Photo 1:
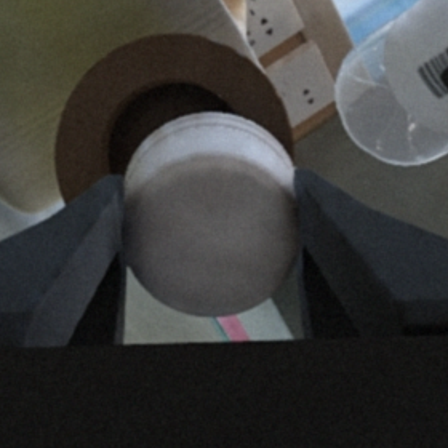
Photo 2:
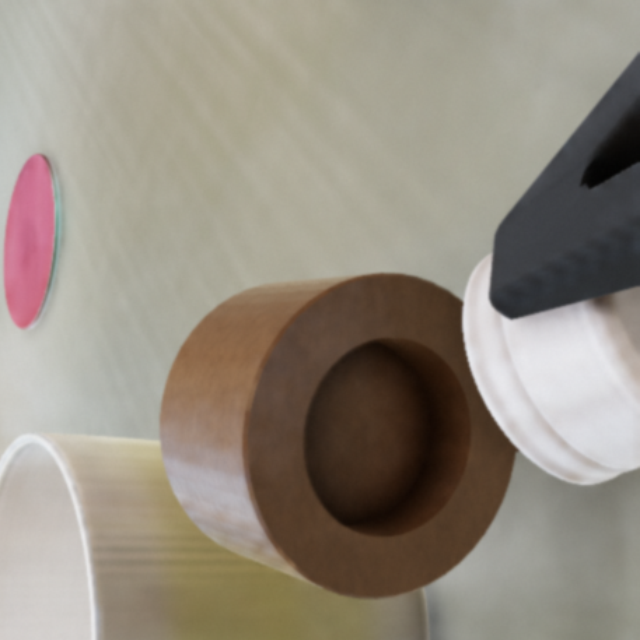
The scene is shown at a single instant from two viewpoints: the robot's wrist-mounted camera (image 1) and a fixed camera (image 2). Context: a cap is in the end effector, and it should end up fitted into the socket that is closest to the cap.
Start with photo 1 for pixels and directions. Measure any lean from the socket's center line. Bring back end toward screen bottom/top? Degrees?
Toward screen top, 24°
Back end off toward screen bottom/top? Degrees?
Toward screen bottom, 24°
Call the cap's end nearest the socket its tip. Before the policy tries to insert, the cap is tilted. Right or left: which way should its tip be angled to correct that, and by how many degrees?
Right, 4 degrees
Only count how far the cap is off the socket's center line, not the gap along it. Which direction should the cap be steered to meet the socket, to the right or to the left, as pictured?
It should be steered to the left.
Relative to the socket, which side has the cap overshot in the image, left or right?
Right
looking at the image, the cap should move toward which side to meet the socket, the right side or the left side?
the left side
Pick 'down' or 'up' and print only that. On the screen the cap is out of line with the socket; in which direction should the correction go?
up
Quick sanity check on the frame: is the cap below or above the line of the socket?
Below
